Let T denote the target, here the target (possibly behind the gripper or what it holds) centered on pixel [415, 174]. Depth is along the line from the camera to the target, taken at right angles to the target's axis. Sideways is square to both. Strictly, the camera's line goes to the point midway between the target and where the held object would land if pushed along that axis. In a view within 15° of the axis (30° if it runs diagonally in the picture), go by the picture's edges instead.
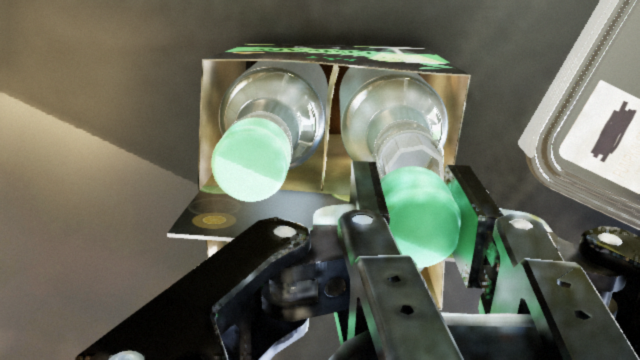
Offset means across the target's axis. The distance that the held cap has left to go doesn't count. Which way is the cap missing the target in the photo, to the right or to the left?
It's missing it to the left.
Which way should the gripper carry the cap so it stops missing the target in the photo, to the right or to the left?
It should carry it to the right.
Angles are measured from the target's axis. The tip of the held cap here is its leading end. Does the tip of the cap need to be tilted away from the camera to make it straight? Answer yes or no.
yes
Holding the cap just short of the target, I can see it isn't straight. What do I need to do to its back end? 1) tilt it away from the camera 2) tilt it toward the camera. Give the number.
2
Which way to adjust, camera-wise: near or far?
Near.
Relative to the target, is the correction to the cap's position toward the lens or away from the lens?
Toward the lens
